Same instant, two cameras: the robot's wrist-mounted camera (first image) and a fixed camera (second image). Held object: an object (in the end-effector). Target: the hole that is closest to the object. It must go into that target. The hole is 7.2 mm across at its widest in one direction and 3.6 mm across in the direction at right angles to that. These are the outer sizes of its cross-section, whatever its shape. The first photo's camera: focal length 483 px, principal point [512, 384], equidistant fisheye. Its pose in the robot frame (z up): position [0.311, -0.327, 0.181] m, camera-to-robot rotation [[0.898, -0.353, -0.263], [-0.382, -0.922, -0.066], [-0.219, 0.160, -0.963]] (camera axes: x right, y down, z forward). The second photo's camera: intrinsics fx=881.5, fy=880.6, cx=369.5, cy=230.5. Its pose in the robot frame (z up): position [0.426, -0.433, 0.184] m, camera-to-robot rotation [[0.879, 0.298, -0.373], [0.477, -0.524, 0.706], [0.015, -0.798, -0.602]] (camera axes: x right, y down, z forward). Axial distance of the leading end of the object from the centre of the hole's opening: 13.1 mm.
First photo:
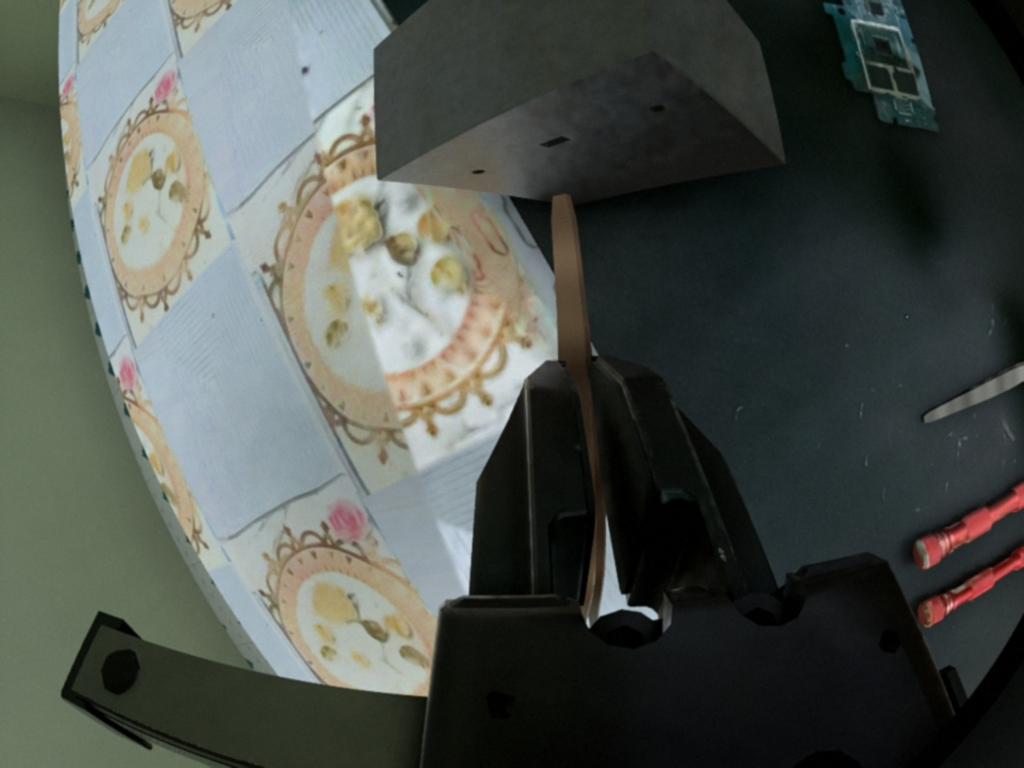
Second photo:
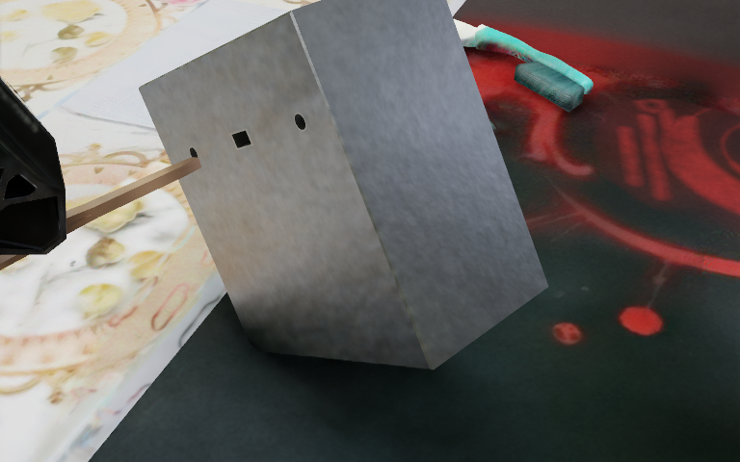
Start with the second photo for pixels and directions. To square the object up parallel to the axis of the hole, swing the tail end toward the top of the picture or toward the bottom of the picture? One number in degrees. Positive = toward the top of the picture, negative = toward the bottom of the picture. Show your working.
Leading end at [196, 162]
20 mm back along its center line: [121, 196]
If it were straight, that would be at [121, 194]
The difference has a component of 1.7 px toward the bottom of the picture
At about 4.55 px/mm, that's 1.7 / 4.55 = 0.4 mm
Its tail end leans asin(0.4 / 20) = 1° that way, so its leading end points toward the top of the picture
Answer: 1
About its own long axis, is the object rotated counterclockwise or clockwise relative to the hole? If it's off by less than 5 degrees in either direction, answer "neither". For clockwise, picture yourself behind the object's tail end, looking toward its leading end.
Clockwise
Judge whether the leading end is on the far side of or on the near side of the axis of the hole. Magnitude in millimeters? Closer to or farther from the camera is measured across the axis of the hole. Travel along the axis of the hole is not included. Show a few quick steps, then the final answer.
The second photo: leading end at [196, 162], hole at [241, 139]
The first photo: leading end at [561, 195], hole at [555, 142]
Let g be the gap along the axis, d the offset away from the second photo's camera, and s the offset downward in the second photo
s ≈ 0.7 mm
In the second photo it looks 11.7 mm out along the axis: 0.87 g + 0.49 d = 11.7
In the first photo it looks 0.1 mm across the axis (right is positive): -0.75 d + 0.67 s = 0.1
Solving: g = 13.2 mm, d = 0.5 mm
Answer: Far side, 0.5 mm
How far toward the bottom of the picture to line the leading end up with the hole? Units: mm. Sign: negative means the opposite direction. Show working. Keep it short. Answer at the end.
Leading end at [196, 162], hole at [241, 139]
Gap along the axis ≈ 13.1 mm
Pushed straight in, it lands at [241, 142]
Its miss has a component of 2.9 px toward the bottom of the picture
Scale that way ≈ 4.17 px/mm
Offset = 2.9 / 4.17 = 0.7 mm
Answer: -0.7
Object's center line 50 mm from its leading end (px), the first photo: [579, 410]
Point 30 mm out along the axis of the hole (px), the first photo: [567, 267]
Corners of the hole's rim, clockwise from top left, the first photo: [538, 144], [561, 136], [571, 139], [548, 147]
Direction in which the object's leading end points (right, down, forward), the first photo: [-0.09, -0.98, -0.17]
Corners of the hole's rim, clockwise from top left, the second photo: [231, 134], [245, 130], [251, 144], [237, 148]
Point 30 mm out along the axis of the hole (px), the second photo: [133, 186]
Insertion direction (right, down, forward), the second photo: [0.72, -0.41, 0.56]
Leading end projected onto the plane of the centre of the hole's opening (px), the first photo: [555, 143]
